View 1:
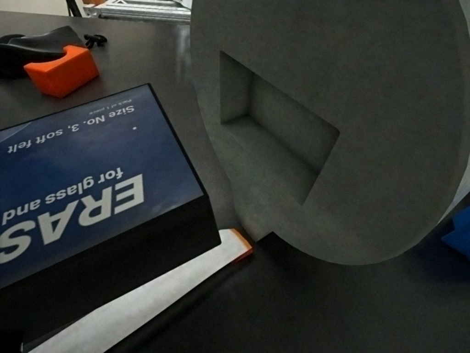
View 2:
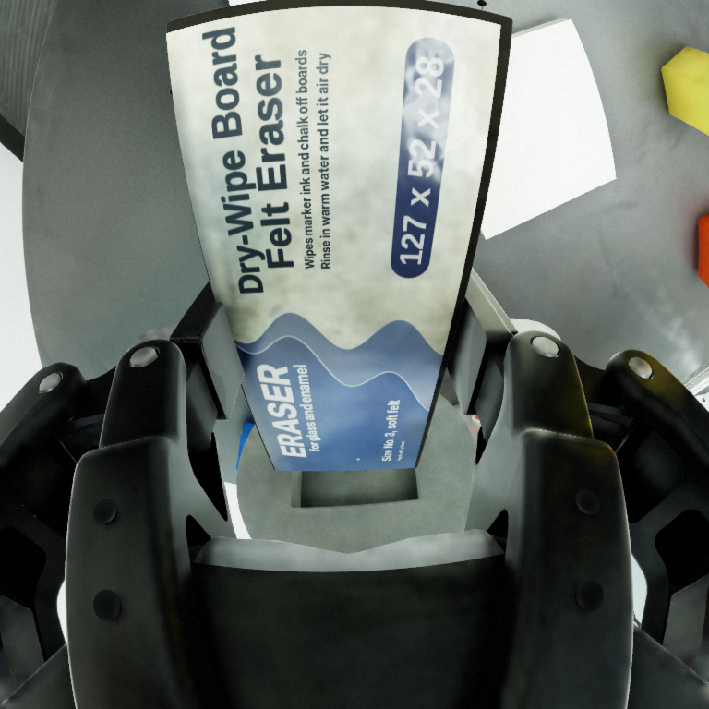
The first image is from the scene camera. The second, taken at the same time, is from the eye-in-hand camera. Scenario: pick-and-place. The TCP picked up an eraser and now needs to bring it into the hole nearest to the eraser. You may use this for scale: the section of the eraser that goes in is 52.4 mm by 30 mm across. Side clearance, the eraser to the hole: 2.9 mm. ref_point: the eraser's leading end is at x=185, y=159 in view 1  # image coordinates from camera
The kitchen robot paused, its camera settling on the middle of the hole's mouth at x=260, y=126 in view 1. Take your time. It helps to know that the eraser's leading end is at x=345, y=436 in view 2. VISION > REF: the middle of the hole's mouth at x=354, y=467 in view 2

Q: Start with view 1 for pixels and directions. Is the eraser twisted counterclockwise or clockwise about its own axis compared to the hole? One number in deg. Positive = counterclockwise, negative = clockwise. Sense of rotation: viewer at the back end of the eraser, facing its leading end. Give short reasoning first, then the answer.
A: Across its leading end, its midline runs from x=163, y=115 to x=218, y=225
Matched to the hole, that would run from x=163, y=116 to x=217, y=225
So it's rolled about 0°
Final answer: 0

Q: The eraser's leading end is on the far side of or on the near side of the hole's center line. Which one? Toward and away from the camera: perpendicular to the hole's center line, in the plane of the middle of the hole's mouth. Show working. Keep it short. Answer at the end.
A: View 1: leading end at x=185, y=159, hole at x=260, y=126
View 2: leading end at x=345, y=436, hole at x=354, y=467
Let g be the gap along the axis, d the offset away from view 1's camera, and s the offset downward in view 1
s ≈ 0.5 mm
In view 1 it looks 26.5 mm out along the axis: 0.84 g + 0.55 d = 26.5
In view 2 it looks 0.6 mm across the axis (right is positive): 0.84 d - 0.53 s = 0.6
Solving: g = 30.9 mm, d = 1.0 mm
Final answer: Far side

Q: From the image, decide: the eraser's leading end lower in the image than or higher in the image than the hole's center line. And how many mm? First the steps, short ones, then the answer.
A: Leading end at x=185, y=159, hole at x=260, y=126
Gap along the axis ≈ 31.1 mm
Pushed straight in, it lands at x=259, y=128
Its miss has a component of 1.3 px toward the bottom of the picture
Scale that way ≈ 2.67 px/mm
Offset = 1.3 / 2.67 = 0.5 mm
Final answer: Lower, 0.5 mm

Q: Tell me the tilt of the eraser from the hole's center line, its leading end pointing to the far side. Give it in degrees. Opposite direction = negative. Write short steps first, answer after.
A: Leading end at x=185, y=159
30 mm back along its center line: x=90, y=198
If it were straight, that would be at x=86, y=201
The difference has a component of 3.4 px to the far side
At about 0.73 px/mm, that's 3.4 / 0.73 = 4.7 mm
Its back end leans asin(4.7 / 30) = 9° that way, so its leading end points to the near side
Final answer: -9
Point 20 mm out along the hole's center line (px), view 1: x=214, y=145
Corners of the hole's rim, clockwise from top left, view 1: x=219, y=48, x=341, y=131, x=302, y=207, x=220, y=124
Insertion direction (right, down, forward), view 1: [0.83, -0.41, 0.38]
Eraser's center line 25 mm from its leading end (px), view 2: x=344, y=396
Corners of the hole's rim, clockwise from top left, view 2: x=293, y=437, x=413, y=427, x=422, y=499, x=290, y=507
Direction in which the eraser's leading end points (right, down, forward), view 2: [-0.01, 0.71, 0.71]
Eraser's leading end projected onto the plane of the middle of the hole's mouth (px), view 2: x=354, y=465
